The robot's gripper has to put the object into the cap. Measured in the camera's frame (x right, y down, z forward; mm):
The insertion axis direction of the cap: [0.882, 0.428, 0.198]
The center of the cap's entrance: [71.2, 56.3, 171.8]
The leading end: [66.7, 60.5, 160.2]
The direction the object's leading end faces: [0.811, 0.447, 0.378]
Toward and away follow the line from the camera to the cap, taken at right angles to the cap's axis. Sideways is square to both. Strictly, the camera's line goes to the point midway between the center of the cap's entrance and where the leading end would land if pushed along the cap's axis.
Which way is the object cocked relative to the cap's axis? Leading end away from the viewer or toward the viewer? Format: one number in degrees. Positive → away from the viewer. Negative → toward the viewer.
11
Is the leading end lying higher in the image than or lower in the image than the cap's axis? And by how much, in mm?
lower, 7 mm
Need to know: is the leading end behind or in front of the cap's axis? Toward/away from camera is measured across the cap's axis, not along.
in front
